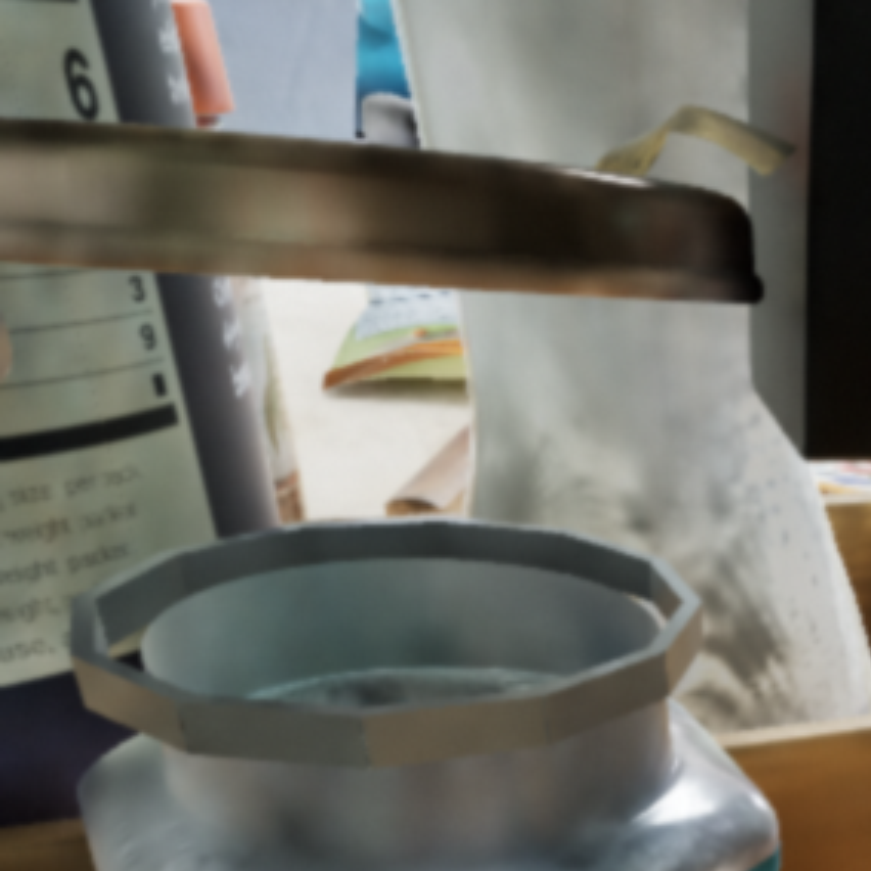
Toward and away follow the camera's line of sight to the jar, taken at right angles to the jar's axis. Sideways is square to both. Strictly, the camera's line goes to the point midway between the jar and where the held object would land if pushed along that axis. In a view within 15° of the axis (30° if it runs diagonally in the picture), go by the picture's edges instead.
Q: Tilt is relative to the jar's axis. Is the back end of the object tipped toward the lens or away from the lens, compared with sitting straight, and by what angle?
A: Away from the lens, 9°
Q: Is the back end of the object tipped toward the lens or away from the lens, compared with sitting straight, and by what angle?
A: Away from the lens, 9°
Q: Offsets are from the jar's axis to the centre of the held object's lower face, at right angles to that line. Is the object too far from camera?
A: No
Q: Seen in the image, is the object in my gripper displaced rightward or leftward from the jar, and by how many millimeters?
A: Rightward, 1.8 mm
